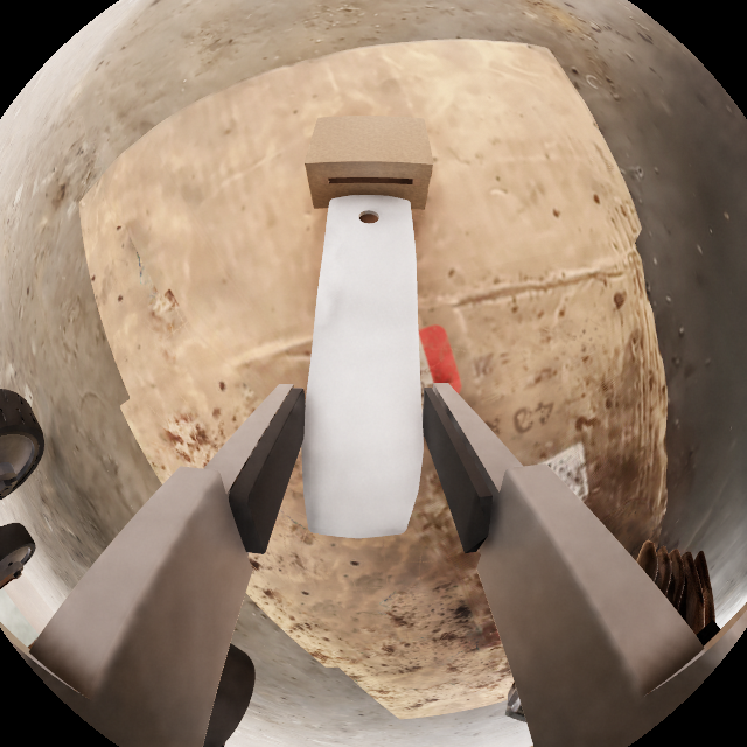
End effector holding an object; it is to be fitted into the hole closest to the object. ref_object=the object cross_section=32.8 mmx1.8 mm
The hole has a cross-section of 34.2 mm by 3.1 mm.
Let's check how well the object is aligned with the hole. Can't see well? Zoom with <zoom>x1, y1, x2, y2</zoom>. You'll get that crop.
<zoom>240, 90, 610, 460</zoom>
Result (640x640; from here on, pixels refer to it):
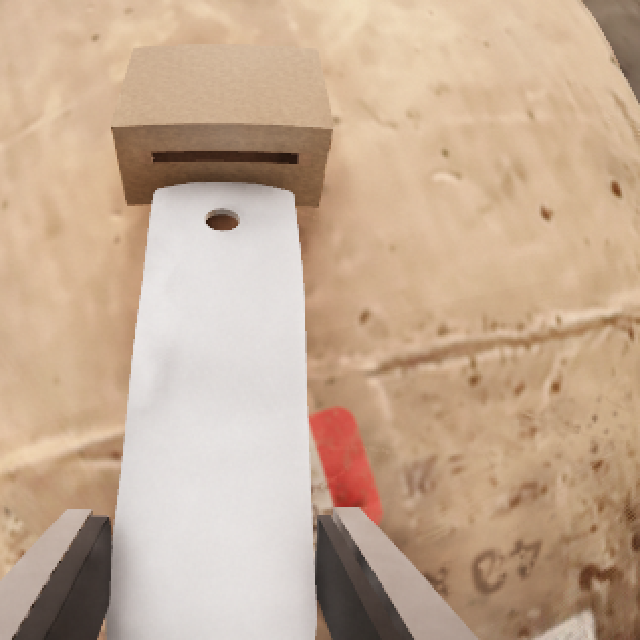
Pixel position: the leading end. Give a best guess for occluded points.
(226, 184)
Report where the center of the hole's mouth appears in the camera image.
(225, 156)
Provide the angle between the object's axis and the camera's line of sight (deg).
36
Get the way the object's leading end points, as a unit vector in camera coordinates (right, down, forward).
[0.02, -0.93, 0.37]
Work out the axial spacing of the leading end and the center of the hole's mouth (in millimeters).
2.9
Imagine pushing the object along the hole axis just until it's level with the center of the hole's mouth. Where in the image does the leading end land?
(226, 177)
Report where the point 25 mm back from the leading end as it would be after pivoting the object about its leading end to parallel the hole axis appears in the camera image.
(224, 260)
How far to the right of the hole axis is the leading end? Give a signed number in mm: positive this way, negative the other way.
+0.4
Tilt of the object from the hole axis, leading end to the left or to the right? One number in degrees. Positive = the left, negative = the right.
-1
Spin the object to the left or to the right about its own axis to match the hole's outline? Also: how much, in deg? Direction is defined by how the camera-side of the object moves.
1° left
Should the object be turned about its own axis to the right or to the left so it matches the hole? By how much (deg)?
1° left
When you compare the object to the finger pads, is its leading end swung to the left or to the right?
Right
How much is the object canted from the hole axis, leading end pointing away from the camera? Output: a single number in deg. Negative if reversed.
+6
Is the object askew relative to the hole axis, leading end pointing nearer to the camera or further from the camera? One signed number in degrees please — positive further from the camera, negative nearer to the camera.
+6
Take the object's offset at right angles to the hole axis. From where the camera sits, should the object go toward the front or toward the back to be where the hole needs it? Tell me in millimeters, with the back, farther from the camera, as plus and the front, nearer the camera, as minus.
-6.8 mm
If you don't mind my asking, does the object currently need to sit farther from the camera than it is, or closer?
closer
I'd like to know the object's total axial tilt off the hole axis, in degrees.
6
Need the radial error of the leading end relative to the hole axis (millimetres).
6.8
